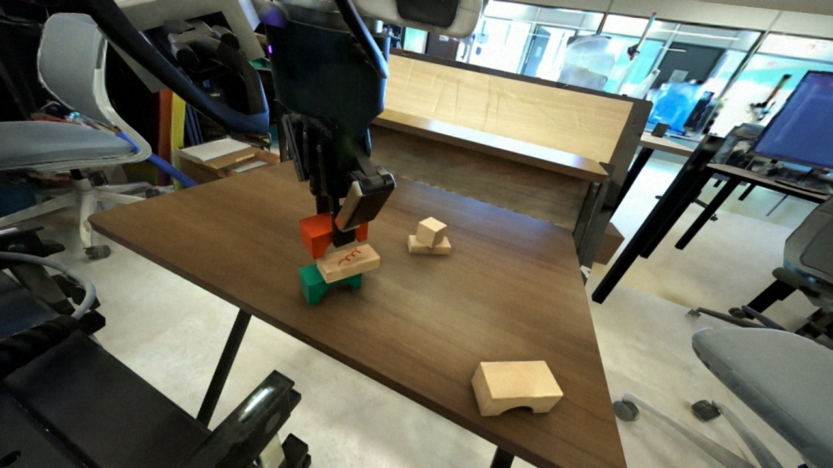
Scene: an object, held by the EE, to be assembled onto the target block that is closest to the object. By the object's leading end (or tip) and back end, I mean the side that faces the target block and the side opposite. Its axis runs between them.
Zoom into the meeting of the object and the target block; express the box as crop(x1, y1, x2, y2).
crop(260, 130, 430, 300)
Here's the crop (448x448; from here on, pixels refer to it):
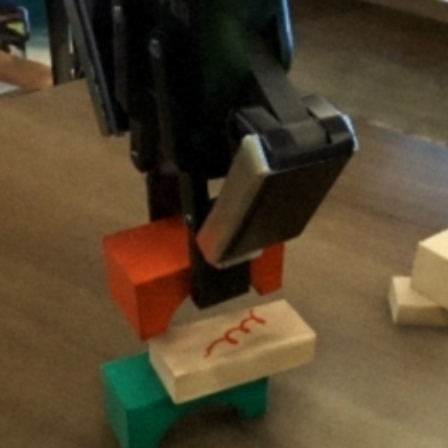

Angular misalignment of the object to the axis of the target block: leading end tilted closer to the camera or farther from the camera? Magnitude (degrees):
Farther, 9 degrees

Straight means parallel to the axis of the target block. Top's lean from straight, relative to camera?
9° toward the camera.

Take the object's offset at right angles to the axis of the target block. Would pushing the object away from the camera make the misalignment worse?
Yes

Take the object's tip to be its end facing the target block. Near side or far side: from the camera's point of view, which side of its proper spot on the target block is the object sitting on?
Far side

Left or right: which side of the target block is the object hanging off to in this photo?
left

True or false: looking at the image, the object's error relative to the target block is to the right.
False
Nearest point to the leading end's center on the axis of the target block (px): [236, 308]
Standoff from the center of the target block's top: 13 mm
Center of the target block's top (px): [235, 333]
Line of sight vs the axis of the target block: 52 degrees

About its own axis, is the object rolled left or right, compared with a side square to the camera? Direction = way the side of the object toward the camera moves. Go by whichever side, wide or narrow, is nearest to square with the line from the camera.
Right
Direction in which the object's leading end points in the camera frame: [-0.17, 0.74, 0.65]
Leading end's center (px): [198, 291]

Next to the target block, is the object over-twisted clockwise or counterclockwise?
counterclockwise
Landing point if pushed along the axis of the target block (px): [198, 317]

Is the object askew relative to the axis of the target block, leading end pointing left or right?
Right
